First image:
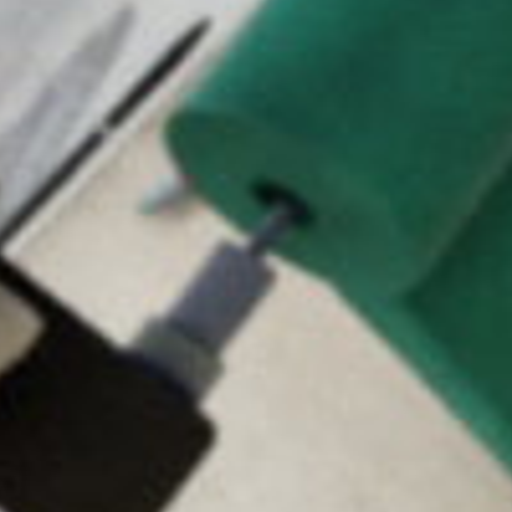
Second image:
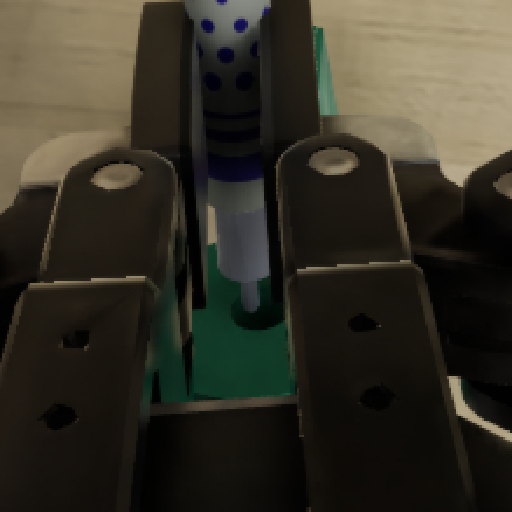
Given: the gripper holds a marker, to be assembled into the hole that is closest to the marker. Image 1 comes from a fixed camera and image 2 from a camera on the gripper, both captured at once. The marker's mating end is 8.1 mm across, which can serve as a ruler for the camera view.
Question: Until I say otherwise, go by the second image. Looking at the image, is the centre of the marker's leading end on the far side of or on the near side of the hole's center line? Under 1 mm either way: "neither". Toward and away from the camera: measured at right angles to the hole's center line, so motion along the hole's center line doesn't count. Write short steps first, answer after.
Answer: The second image: leading end at (251, 310), hole at (261, 307)
The first image: leading end at (290, 204), hole at (283, 205)
Let g be the gap along the axis, d the offset away from the second image's camera, and s the offset to the right in the second image
s ≈ -1.5 mm
In the second image it looks 0.0 mm out along the axis: 0.74 g + 0.67 d = 0.0
In the first image it looks 0.5 mm across the axis (right is positive): 0.94 d - 0.34 s = 0.5
Solving: g = 0.0 mm, d = 0.0 mm
Final answer: neither
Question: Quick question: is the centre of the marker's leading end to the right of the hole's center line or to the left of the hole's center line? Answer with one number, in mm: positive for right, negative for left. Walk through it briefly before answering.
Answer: Leading end at (251, 310), hole at (261, 307)
Gap along the axis ≈ 0.0 mm
Pushed straight in, it lands at (251, 310)
Its miss has a component of 10.9 px left
Scale that way ≈ 7.03 px/mm
Offset = 10.9 / 7.03 = 1.6 mm
Final answer: -1.6
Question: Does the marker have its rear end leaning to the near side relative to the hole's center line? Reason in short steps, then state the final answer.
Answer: If it were straight, the marker would be seen about 48° from end-on
It's seen about 51° from end-on
Its rear end leans 51 - 48 = 3° to the far side, so its leading end points to the near side
Final answer: no
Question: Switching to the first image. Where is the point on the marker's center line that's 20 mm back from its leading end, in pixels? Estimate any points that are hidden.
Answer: (191, 337)
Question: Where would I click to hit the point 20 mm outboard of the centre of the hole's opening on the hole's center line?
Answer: (187, 333)
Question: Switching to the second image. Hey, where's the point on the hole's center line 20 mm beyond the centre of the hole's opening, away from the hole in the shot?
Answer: (236, 199)
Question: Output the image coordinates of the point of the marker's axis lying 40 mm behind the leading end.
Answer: (232, 66)
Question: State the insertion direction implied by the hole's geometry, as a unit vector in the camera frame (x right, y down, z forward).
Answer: [0.14, 0.84, 0.53]
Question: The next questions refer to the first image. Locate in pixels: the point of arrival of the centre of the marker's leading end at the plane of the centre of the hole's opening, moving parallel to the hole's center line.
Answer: (290, 204)
